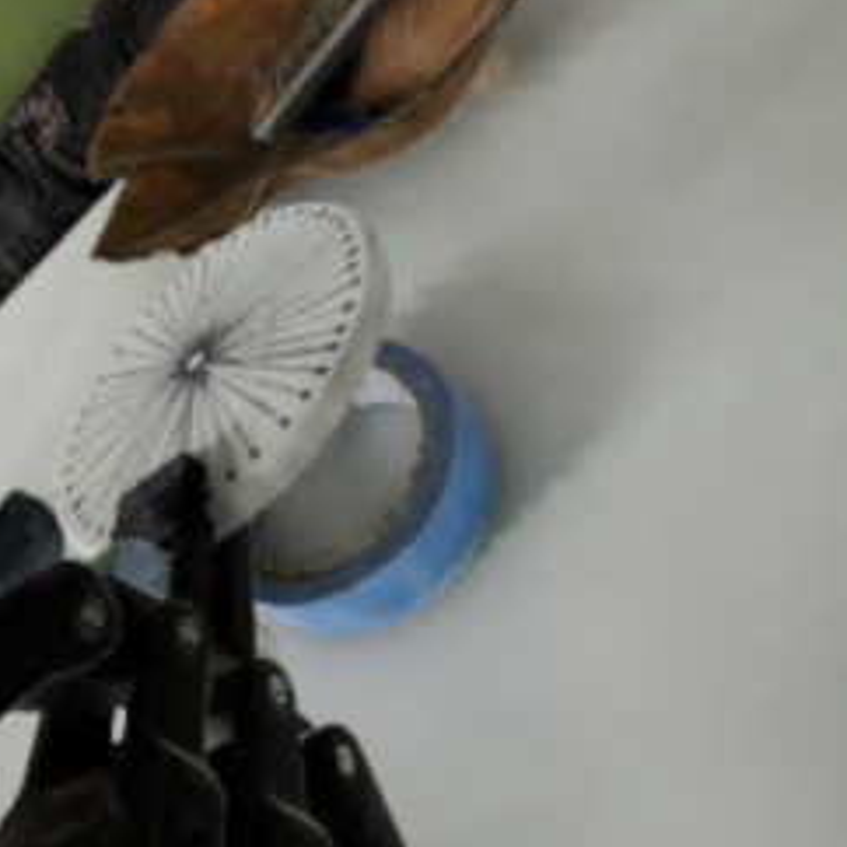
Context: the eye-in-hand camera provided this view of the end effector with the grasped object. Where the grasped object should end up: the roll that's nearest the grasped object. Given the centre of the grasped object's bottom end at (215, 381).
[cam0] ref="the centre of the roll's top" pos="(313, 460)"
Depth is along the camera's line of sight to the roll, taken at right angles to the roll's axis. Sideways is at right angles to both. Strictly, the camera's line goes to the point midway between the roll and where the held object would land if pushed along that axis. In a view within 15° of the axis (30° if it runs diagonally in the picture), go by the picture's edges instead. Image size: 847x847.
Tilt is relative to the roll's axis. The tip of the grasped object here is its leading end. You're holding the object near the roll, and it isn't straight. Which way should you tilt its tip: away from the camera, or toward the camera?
away
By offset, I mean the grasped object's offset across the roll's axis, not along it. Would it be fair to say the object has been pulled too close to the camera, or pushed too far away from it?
pulled
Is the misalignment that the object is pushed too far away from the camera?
No
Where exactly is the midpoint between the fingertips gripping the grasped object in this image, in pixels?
(185, 496)
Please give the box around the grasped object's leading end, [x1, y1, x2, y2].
[76, 220, 394, 572]
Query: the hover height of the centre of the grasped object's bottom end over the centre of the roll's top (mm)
61 mm
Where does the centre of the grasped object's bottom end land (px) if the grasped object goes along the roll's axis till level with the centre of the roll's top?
(344, 486)
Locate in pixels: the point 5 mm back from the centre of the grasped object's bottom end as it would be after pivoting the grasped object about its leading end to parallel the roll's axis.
(202, 370)
